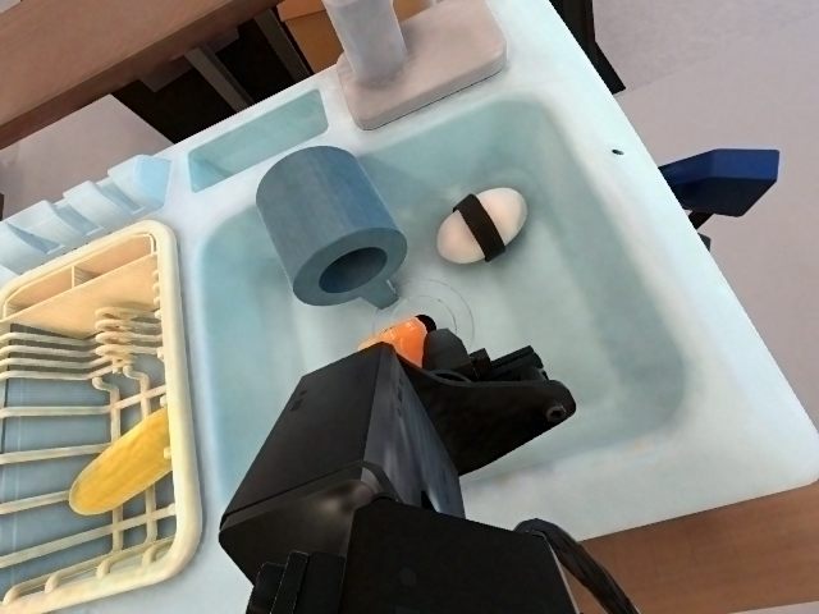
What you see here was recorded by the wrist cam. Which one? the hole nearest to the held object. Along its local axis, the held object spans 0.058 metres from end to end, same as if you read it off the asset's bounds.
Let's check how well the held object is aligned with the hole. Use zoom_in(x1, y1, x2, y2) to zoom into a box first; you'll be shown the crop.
zoom_in(280, 200, 470, 390)
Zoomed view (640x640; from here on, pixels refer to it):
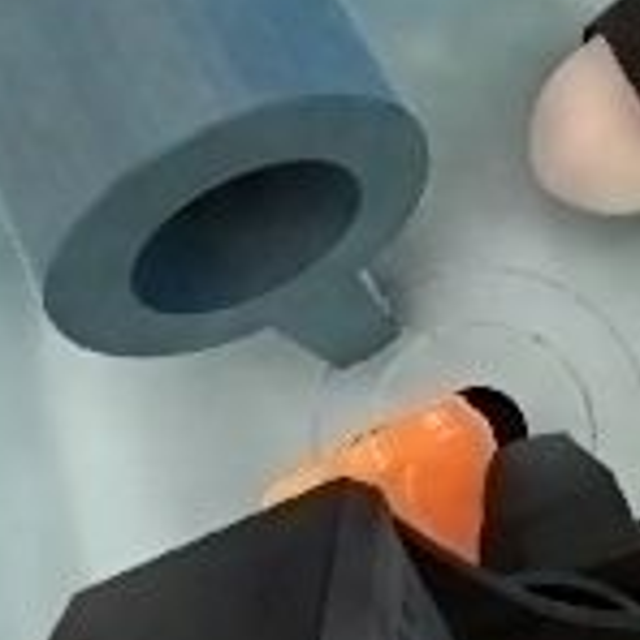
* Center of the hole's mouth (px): [249, 241]
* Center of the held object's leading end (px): [358, 440]
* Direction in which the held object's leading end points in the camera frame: [-0.47, -0.88, 0.07]
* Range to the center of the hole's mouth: 17.7 cm
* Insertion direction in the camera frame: [-0.46, -0.82, 0.34]
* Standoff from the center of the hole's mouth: 33.1 mm
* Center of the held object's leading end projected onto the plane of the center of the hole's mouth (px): [256, 246]
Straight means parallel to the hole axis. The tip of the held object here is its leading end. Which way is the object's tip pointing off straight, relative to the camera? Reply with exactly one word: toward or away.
toward
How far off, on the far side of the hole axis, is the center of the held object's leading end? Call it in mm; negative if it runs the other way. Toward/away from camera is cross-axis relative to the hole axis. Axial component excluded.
2.1
